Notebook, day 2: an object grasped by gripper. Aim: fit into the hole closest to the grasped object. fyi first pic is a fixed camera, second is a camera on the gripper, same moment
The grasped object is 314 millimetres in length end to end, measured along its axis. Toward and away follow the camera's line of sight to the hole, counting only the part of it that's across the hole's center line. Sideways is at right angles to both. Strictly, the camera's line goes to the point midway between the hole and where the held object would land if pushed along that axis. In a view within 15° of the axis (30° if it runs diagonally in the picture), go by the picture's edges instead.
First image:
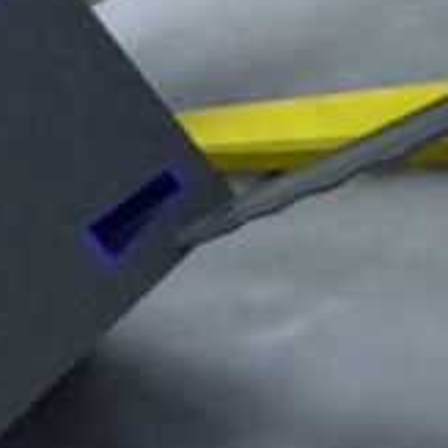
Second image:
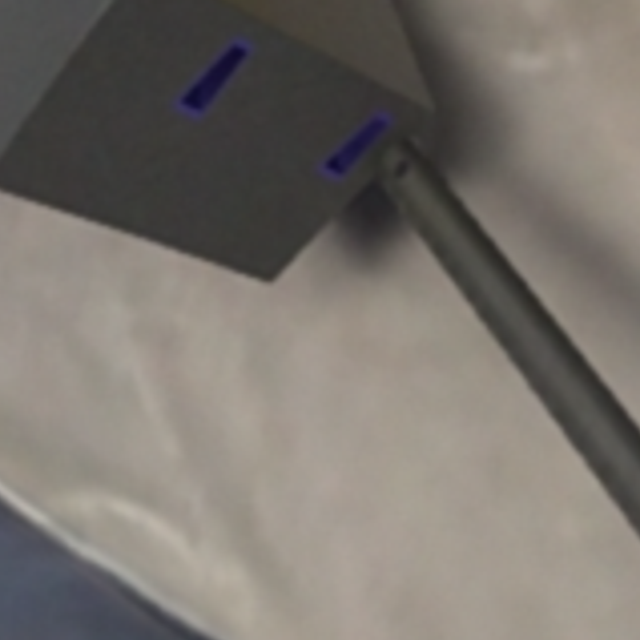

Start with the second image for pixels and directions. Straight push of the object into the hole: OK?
No. Tilt the object's rear end 11.4 degrees to the left and 3.1 degrees away from the viewer, pivoting on its leading end. Shift the object 5 mm to the left and 3 mm toward the viewer. Then push it straight in.
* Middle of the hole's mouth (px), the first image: [140, 212]
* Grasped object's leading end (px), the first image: [181, 235]
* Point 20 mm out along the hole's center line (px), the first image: [237, 153]
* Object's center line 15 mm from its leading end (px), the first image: [276, 192]
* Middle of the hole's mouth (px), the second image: [358, 146]
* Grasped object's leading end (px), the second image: [388, 151]
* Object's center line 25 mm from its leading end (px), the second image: [443, 222]
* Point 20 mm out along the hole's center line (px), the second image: [381, 215]
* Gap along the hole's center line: 1 mm
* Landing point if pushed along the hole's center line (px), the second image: [387, 149]
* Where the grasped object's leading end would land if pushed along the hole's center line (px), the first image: [179, 237]
